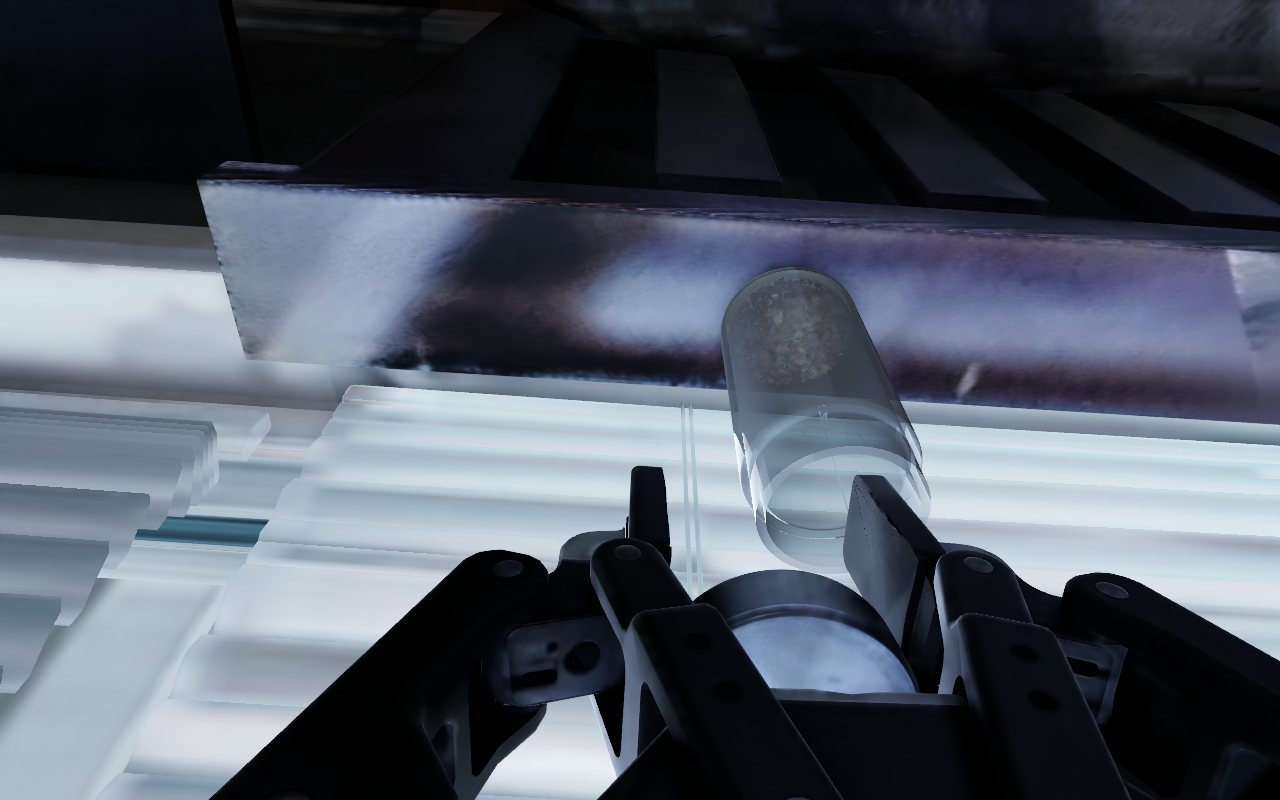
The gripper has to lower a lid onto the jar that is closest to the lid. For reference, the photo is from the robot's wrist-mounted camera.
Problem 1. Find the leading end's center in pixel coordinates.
[775, 679]
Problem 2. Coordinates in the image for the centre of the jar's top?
[842, 514]
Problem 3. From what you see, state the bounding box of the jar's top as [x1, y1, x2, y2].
[755, 445, 931, 574]
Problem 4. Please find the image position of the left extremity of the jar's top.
[756, 529]
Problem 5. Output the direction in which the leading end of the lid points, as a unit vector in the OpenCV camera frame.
[0.00, -0.25, 0.97]
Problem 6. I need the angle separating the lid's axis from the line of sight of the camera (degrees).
36 deg
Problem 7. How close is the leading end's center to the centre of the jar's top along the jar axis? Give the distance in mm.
40.0 mm
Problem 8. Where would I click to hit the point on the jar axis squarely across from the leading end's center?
[887, 669]
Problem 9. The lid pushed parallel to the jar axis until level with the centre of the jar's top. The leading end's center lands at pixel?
[752, 524]
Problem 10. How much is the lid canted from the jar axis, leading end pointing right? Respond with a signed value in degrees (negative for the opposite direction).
-6
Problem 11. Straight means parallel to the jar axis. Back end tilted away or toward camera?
toward
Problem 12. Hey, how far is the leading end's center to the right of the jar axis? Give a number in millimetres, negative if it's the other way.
-19.8
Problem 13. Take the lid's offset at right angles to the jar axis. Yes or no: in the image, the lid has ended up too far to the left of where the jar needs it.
Yes
